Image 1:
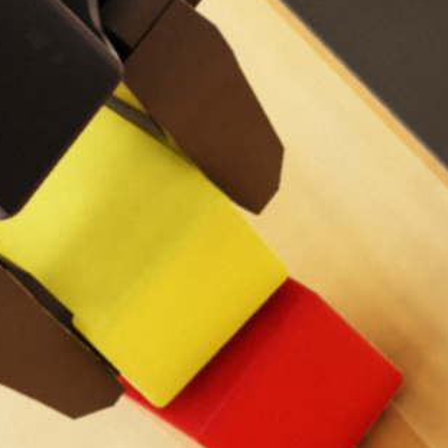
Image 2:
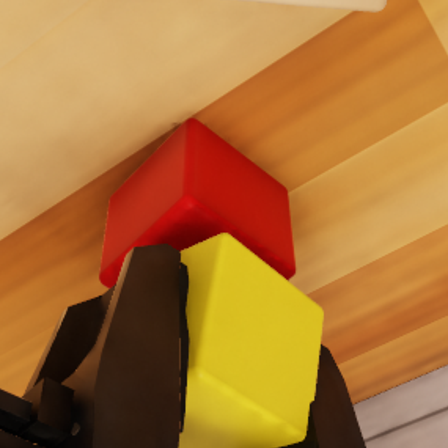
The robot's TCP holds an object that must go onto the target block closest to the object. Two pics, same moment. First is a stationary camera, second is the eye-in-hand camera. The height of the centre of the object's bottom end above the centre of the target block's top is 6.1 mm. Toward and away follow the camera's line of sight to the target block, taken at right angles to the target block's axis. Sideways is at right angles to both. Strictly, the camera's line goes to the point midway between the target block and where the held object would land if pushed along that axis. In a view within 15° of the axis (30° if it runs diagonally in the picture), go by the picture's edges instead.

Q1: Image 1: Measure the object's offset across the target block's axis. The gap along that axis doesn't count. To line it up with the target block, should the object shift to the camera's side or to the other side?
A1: the camera's side

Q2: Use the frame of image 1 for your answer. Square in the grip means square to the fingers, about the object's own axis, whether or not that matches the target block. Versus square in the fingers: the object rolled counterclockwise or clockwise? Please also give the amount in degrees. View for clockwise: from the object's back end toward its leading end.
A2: 6 degrees clockwise

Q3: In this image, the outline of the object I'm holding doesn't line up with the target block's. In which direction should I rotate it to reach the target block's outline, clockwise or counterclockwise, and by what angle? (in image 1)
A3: Counterclockwise, 6°.

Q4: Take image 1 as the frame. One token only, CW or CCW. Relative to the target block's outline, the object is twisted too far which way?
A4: CW

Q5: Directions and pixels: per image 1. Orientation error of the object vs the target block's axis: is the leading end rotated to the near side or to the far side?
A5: far side

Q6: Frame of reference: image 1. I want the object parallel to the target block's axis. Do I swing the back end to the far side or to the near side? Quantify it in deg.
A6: 15 degrees to the far side
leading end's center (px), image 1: (169, 290)
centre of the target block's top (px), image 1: (202, 331)
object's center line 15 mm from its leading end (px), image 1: (134, 252)
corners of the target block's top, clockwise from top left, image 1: (205, 225), (314, 290), (199, 441), (92, 370)
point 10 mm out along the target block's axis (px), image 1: (167, 300)
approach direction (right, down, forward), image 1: [0.56, 0.52, 0.65]
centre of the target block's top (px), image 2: (197, 280)
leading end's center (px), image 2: (222, 291)
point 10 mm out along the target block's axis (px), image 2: (197, 315)
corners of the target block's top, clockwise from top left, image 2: (95, 284), (188, 198), (299, 275), (205, 347)
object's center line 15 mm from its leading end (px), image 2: (210, 357)
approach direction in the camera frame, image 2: [-0.04, -0.77, 0.64]
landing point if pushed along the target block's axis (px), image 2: (221, 270)
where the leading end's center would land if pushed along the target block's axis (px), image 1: (190, 309)

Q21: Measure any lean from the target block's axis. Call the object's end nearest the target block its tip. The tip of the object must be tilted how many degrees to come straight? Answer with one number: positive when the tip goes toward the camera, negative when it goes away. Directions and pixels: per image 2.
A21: -13°
